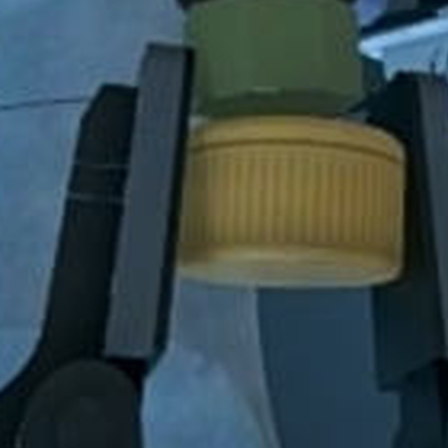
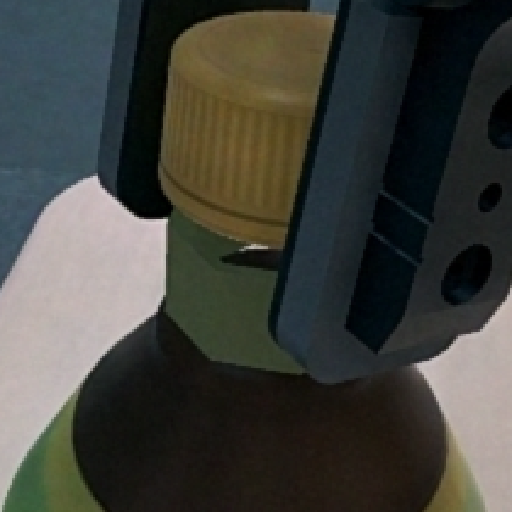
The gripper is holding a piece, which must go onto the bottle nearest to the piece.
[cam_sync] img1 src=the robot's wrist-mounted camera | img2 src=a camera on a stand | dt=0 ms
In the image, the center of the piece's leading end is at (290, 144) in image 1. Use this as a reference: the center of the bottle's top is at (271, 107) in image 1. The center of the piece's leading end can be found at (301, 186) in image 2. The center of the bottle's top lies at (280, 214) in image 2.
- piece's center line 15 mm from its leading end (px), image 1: (285, 264)
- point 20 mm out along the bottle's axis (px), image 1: (275, 265)
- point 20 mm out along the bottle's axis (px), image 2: (294, 62)
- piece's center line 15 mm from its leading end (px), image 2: (312, 62)
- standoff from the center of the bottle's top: 5.1 mm
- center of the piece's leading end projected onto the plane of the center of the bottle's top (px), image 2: (297, 223)
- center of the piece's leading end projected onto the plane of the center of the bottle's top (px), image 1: (289, 106)

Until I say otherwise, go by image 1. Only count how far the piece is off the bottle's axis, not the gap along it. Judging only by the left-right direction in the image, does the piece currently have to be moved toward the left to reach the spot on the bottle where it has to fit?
Yes

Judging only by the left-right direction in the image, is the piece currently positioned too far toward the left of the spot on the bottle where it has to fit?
No

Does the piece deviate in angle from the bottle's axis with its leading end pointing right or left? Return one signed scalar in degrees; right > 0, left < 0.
4.7

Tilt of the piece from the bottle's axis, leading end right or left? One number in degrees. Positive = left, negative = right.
-4.7

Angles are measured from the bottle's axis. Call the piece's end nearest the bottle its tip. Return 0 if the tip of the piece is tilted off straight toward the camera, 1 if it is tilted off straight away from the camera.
1
